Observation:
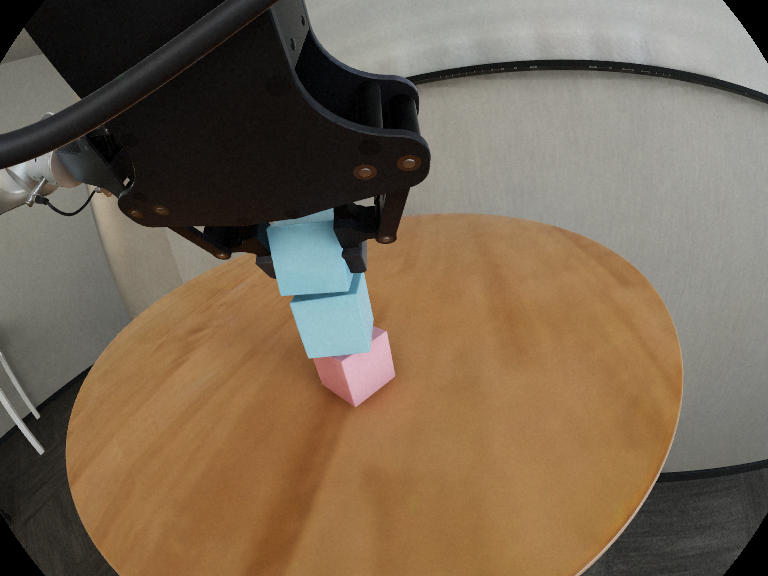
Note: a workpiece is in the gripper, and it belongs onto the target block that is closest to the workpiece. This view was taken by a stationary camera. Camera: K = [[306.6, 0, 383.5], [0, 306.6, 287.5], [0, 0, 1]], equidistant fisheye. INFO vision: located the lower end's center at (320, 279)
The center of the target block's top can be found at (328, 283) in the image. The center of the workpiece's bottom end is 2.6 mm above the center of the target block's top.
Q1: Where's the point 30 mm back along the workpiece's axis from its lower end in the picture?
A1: (309, 215)

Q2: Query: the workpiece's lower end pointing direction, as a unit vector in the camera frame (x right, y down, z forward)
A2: [0.09, 0.90, 0.42]

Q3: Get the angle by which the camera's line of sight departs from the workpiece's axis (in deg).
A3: 68°

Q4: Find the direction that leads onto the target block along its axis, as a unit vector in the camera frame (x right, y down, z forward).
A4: [0.16, 0.90, 0.40]

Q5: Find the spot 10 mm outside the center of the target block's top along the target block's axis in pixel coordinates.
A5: (323, 263)

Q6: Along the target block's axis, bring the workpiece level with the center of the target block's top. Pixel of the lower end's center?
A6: (322, 284)

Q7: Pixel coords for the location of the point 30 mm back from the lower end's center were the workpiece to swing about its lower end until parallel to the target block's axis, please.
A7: (305, 216)

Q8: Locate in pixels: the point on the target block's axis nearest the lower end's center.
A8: (327, 278)

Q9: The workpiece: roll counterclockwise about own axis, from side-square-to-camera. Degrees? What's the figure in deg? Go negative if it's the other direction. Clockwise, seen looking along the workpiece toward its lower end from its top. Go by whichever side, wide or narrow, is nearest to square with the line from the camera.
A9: -16

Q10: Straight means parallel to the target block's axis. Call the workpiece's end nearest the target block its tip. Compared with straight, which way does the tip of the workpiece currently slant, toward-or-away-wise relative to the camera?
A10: Away from the camera

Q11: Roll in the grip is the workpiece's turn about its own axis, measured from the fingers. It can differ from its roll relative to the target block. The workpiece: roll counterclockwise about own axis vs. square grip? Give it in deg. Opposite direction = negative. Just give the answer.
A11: +1

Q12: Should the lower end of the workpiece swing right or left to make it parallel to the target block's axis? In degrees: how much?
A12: Right, 4°

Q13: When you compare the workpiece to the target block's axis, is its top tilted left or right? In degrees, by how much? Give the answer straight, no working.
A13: Right, 4°

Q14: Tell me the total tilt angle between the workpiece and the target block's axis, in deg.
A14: 5°
